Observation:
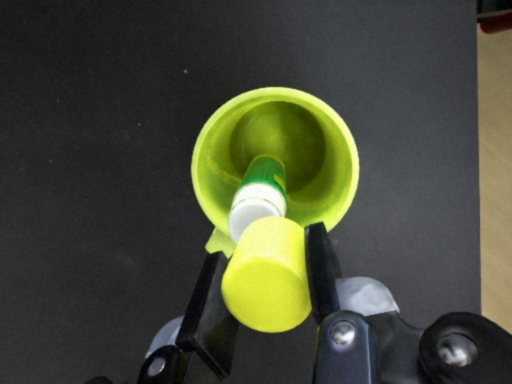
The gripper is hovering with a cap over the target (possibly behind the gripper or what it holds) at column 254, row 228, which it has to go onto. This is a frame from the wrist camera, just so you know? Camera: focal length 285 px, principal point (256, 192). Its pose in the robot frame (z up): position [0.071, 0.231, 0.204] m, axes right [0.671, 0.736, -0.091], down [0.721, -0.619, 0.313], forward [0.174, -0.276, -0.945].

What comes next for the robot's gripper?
Swing the cap's rear end 5° to the right, pivoting on its leading end. Shift the cap 10.4 mm to the left and 2.2 mm nearer to the camera. Then slide it straight on.

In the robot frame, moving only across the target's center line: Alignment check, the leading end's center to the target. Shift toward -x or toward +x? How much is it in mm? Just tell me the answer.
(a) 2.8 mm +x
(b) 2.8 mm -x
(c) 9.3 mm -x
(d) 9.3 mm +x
c

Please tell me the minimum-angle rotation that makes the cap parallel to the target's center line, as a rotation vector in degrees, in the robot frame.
[-3, 3, 0]

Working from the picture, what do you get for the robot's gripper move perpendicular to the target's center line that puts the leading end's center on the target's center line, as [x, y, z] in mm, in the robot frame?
[-9.3, -5.2, 0.0]

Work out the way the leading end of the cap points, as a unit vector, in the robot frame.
[0.05, 0.06, -1.00]
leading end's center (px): (275, 250)
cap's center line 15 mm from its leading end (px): (271, 270)
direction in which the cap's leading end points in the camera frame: [0.17, -0.31, 0.93]
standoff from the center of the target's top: 13.0 mm
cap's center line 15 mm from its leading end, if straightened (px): (274, 271)
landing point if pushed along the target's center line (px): (276, 235)
